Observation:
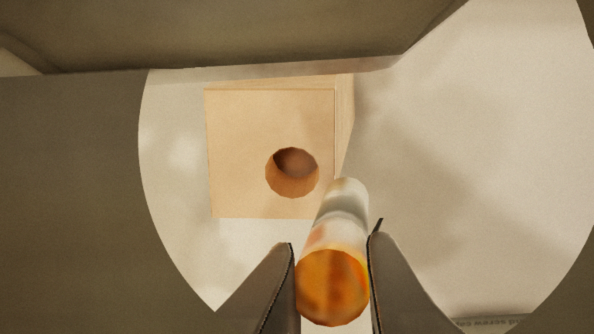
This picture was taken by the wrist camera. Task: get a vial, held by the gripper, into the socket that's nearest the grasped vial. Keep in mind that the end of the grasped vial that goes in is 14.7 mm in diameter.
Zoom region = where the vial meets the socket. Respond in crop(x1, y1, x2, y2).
crop(170, 44, 460, 334)
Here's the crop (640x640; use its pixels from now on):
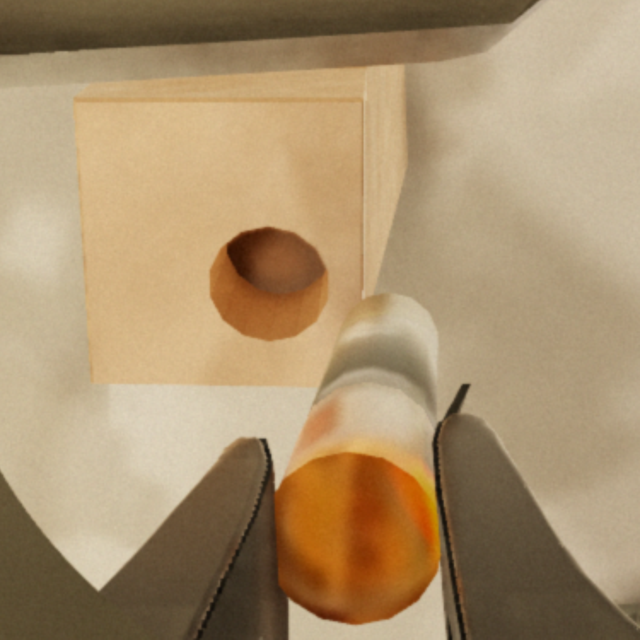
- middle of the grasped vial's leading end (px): (388, 340)
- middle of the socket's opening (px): (268, 284)
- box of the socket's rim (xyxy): [209, 226, 328, 341]
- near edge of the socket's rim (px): (274, 226)
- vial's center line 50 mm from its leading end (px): (370, 439)
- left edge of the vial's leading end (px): (339, 333)
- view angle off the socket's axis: 19°
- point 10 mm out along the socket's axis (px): (263, 307)
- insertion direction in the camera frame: [0.08, -0.31, 0.95]
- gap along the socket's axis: 3.8 mm
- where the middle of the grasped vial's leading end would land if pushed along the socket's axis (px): (388, 330)
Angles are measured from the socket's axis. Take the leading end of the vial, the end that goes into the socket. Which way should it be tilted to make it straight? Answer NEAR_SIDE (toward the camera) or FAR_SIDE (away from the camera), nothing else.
NEAR_SIDE
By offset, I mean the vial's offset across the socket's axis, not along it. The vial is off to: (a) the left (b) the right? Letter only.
b
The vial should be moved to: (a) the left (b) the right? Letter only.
a
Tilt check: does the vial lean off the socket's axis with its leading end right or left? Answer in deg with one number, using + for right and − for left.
4
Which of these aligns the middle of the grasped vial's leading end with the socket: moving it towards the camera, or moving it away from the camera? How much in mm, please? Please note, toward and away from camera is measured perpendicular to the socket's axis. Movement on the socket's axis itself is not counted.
towards, 5.0 mm
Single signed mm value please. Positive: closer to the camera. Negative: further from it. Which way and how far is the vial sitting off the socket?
-5.0
